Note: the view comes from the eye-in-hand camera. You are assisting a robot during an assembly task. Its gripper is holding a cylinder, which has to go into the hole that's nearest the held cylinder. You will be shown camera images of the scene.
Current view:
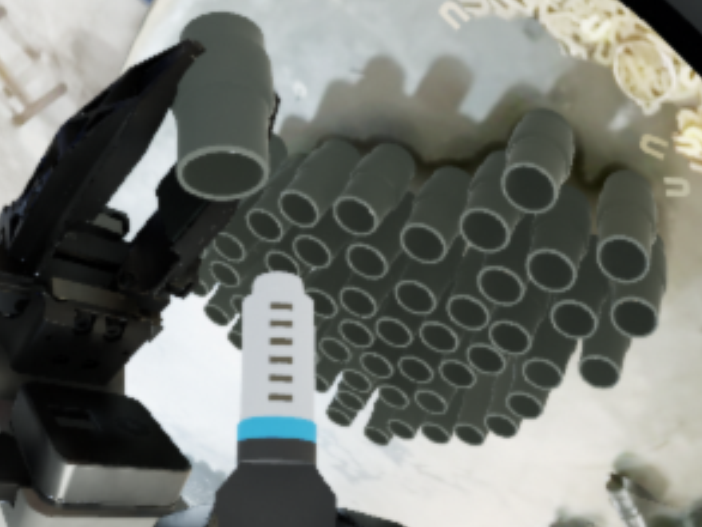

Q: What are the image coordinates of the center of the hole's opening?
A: (222, 176)
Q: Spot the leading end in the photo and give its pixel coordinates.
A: (278, 282)
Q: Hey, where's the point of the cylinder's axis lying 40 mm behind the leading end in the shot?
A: (276, 475)
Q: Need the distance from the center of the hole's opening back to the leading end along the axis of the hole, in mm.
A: 27 mm
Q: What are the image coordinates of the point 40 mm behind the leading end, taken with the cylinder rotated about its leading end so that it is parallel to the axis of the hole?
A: (283, 475)
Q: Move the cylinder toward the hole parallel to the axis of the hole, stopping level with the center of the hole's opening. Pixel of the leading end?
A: (273, 179)
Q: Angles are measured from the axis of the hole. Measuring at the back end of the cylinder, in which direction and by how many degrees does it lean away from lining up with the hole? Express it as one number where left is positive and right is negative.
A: +2°
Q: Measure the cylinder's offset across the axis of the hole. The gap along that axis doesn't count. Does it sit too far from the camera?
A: Yes.
